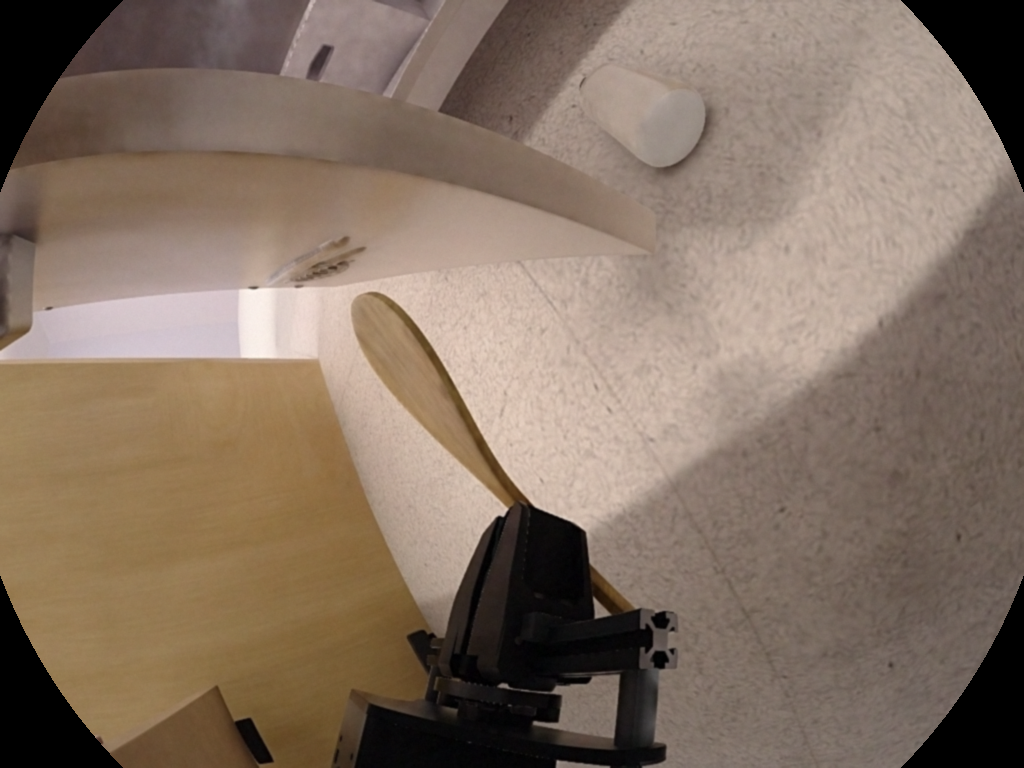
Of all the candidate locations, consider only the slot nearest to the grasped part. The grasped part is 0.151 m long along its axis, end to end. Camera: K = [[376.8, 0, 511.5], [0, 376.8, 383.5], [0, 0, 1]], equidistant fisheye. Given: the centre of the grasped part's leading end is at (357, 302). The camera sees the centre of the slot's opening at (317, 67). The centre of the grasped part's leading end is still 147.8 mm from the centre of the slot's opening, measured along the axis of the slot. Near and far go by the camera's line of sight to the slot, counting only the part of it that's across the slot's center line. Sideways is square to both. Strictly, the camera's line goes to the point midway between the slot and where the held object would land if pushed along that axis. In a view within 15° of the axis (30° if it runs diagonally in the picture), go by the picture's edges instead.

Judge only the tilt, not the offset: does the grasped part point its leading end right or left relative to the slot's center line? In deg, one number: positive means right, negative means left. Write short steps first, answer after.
Leading end at (357, 302)
50 mm back along its center line: (443, 411)
If it were straight, that would be at (388, 441)
The difference has a component of 59.1 px right
At about 3.1 px/mm, that's 59.1 / 3.1 = 19.1 mm
Its back end leans asin(19.1 / 50) = 22° that way, so its leading end points left
So: -22
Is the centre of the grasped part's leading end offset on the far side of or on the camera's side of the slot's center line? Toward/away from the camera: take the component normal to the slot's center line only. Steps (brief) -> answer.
Leading end at (357, 302), slot at (317, 67)
Gap along the axis ≈ 147.8 mm
Pushed straight in, it lands at (335, 84)
Its miss has a component of 18.7 px away from the camera
Scale that way ≈ 1.43 px/mm
Offset = 18.7 / 1.43 = 13.1 mm
So: Far side
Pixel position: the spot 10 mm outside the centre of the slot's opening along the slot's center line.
(316, 75)
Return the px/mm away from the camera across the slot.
1.5
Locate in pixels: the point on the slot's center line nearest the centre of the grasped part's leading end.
(324, 289)
